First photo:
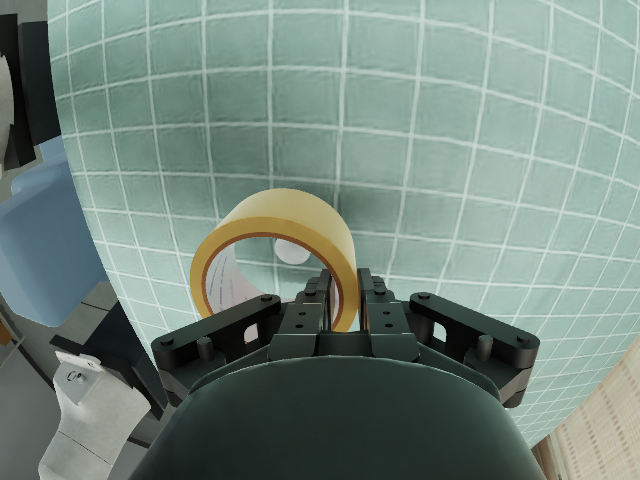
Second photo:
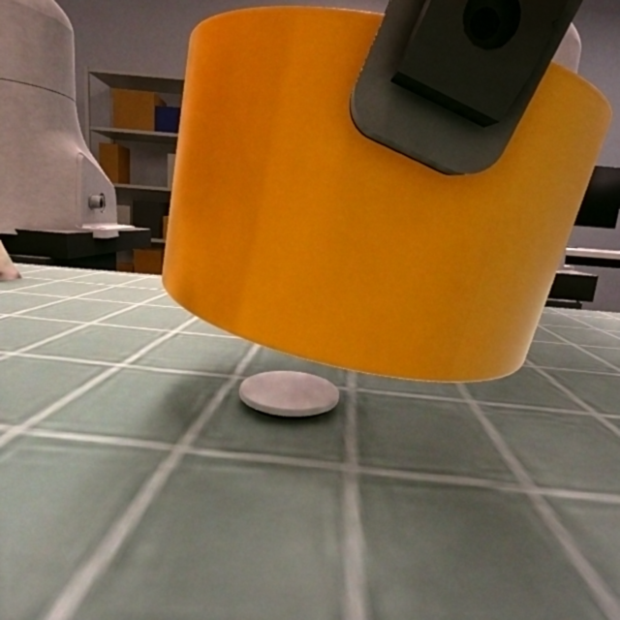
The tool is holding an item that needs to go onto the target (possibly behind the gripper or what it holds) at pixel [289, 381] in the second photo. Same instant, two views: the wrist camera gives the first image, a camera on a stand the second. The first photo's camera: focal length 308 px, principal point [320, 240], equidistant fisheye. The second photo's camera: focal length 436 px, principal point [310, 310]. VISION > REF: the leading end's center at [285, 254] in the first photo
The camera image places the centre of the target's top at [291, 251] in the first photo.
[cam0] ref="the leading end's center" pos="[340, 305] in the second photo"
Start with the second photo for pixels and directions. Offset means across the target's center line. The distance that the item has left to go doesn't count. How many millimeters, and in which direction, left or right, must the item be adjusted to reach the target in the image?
13 mm, left

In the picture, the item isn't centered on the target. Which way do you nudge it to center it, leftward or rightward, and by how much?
Leftward, 13 mm

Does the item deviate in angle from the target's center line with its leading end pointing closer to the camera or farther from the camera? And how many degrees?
Farther, 3°

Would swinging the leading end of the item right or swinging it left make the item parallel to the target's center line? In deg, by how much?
Right, 7°

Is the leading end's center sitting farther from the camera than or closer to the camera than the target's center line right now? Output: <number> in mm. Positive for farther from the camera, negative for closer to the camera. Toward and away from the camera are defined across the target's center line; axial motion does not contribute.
-1

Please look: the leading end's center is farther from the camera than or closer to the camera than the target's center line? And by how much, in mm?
Closer, 1 mm
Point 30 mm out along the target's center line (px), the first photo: [283, 274]
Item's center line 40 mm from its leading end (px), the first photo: [274, 286]
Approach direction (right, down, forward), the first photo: [0.12, -0.52, 0.85]
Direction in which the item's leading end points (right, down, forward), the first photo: [0.06, -0.40, 0.91]
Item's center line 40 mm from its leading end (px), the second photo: [375, 154]
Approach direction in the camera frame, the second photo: [-0.08, 0.98, 0.20]
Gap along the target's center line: 24 mm
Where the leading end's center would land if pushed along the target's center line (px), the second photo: [333, 386]
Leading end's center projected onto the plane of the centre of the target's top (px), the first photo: [292, 237]
